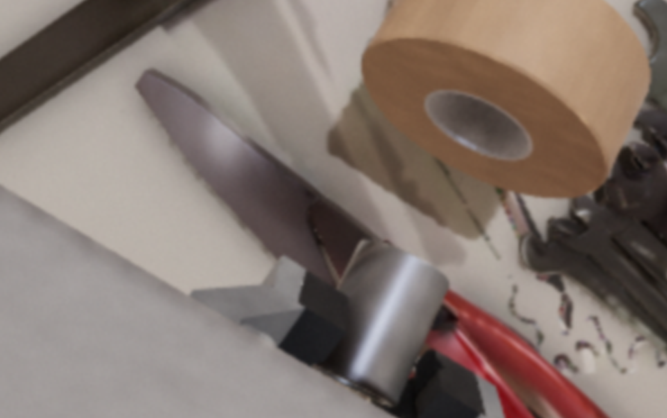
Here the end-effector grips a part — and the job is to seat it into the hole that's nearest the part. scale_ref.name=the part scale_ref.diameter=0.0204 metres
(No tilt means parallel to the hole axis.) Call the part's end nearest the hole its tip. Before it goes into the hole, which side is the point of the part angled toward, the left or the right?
It's angled toward the left.

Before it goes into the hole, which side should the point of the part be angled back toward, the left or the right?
It should be angled back toward the right.
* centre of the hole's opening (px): x=477, y=126
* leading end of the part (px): x=404, y=262
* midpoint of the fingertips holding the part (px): x=367, y=344
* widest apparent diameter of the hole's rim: 109 px
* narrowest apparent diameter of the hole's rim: 47 px
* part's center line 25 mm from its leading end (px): x=351, y=377
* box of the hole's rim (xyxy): [428, 92, 528, 157]
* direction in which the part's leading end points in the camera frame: [0.43, -0.87, 0.25]
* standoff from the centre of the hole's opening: 34.5 mm
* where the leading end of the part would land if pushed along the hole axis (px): x=480, y=123
